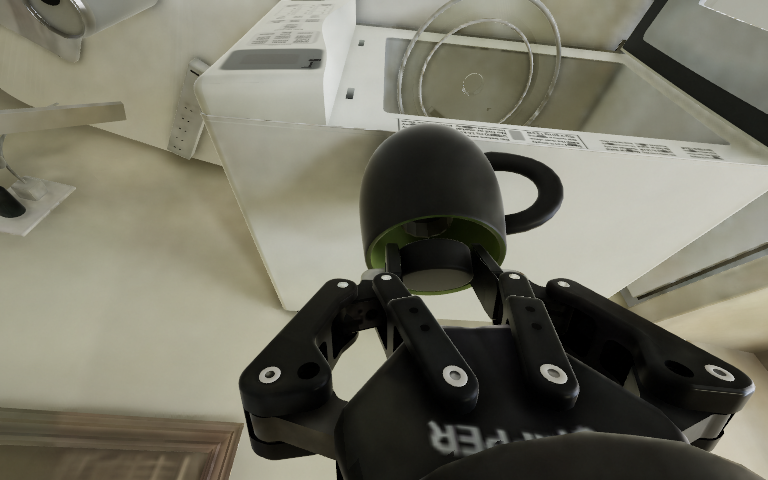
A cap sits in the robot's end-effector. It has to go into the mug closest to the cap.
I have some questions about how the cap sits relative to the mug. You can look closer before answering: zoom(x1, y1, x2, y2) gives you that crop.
zoom(320, 70, 590, 340)
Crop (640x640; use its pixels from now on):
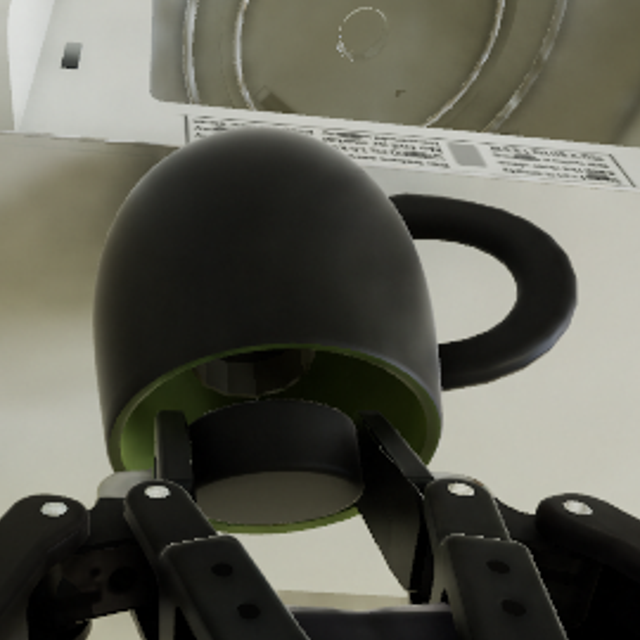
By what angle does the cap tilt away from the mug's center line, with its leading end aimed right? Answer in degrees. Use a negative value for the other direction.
1
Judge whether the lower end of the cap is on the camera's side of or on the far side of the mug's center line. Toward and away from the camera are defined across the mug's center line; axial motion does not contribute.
Camera's side
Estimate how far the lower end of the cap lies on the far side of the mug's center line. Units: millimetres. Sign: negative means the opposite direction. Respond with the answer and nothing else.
-17.2
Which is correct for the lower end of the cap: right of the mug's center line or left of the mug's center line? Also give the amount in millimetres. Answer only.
0.4 mm left
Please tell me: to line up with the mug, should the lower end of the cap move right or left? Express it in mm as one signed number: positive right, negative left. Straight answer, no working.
0.4
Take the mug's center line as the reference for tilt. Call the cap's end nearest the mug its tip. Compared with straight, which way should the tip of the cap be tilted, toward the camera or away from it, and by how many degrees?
Away from the camera, 13°
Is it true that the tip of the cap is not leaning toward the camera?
No
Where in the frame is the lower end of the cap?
(265, 434)
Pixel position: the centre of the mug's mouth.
(269, 454)
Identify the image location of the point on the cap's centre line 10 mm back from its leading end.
(269, 472)
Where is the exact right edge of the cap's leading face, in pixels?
(354, 427)
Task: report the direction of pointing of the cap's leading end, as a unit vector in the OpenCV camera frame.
[0.00, -0.90, 0.44]
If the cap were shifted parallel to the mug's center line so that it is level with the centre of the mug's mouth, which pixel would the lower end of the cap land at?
(263, 416)
